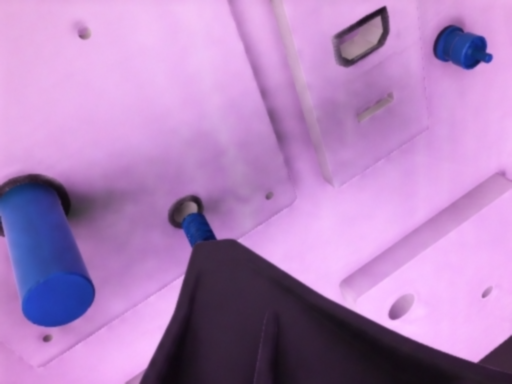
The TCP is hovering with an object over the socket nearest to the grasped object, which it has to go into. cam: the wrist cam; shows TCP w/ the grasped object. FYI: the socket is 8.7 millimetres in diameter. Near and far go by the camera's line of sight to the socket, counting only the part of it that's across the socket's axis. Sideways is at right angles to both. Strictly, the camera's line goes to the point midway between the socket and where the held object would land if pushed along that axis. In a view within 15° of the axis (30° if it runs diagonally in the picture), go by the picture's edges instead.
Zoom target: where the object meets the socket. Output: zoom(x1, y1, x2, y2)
zoom(150, 160, 250, 260)
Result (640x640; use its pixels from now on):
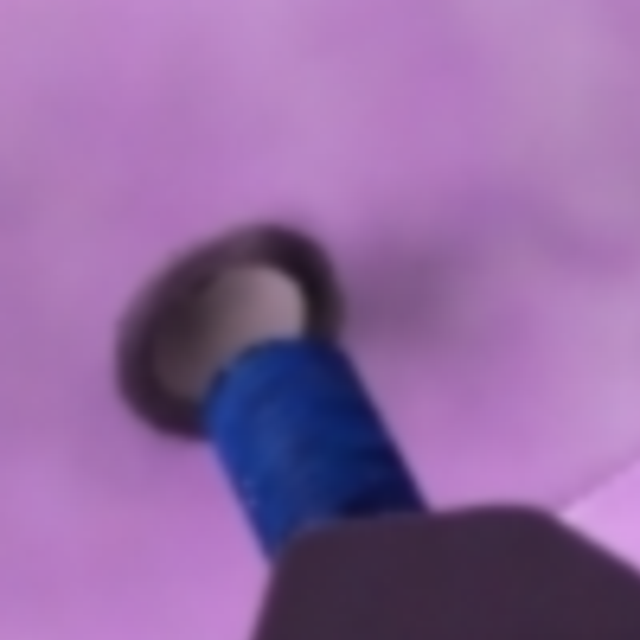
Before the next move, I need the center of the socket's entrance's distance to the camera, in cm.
17.8 cm
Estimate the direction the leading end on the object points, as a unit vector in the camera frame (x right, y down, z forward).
[-0.38, -0.53, 0.75]
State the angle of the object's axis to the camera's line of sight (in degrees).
40
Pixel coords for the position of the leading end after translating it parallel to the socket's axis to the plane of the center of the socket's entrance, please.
[215, 310]
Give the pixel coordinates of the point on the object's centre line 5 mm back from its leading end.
[308, 454]
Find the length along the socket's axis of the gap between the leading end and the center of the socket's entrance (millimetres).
8.5
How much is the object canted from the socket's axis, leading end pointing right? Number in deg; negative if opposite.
6
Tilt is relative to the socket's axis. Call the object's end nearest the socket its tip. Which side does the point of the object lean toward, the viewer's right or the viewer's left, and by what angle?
The viewer's right, 6°
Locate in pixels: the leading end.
[278, 396]
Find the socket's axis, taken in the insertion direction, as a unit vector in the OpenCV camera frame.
[-0.48, -0.49, 0.73]
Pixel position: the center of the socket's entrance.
[231, 338]
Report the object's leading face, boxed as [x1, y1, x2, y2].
[200, 330, 356, 460]
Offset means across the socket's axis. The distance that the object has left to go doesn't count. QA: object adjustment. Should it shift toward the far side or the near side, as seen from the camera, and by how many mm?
Far side, 2.2 mm
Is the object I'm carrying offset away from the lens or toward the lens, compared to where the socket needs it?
It's offset toward the lens.
